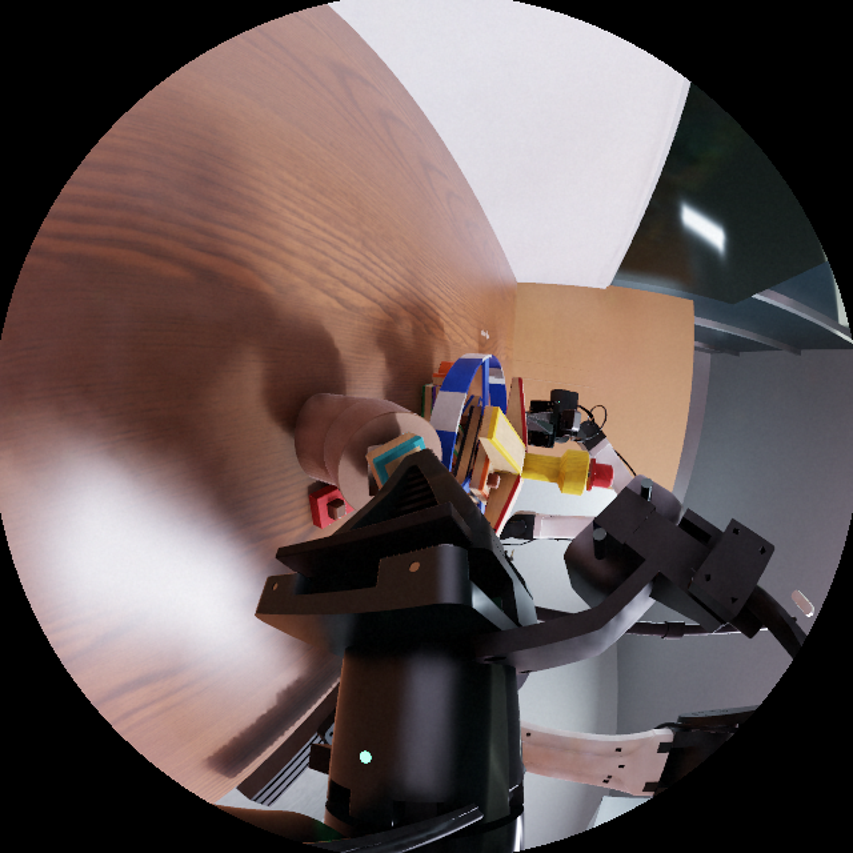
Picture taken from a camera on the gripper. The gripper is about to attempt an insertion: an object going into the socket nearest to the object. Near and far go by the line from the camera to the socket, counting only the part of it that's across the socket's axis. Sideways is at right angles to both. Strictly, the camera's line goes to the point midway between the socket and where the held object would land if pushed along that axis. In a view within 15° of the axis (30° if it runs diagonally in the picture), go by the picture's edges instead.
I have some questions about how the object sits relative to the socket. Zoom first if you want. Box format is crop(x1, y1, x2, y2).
crop(330, 390, 470, 530)
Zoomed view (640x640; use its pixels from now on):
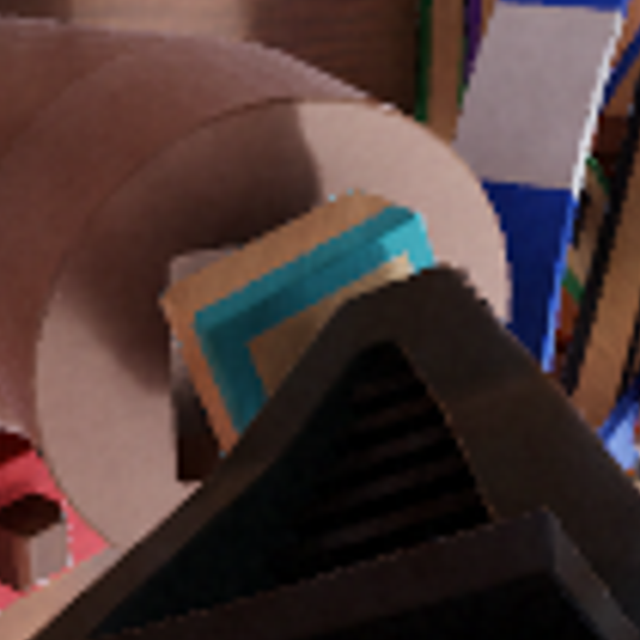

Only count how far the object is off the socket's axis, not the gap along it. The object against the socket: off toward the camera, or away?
toward the camera

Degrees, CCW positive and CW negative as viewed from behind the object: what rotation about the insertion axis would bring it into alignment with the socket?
-18°

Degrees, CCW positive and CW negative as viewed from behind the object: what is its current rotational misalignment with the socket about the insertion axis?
18°

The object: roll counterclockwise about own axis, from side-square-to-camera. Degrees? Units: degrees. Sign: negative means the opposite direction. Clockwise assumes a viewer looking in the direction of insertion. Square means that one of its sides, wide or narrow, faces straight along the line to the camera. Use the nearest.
-32

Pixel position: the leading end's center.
(296, 336)

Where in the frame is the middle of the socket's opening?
(288, 354)

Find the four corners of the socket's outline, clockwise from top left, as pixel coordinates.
(168, 257), (401, 221), (393, 438), (176, 487)

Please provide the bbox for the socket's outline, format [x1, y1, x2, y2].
[168, 221, 401, 487]

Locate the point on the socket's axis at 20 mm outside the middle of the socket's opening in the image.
(353, 415)

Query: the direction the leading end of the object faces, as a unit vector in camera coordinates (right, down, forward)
[-0.55, -0.20, 0.81]

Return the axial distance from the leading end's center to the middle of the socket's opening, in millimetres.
8 mm

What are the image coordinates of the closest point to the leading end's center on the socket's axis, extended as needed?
(313, 378)

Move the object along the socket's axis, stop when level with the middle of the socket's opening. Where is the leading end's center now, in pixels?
(270, 313)
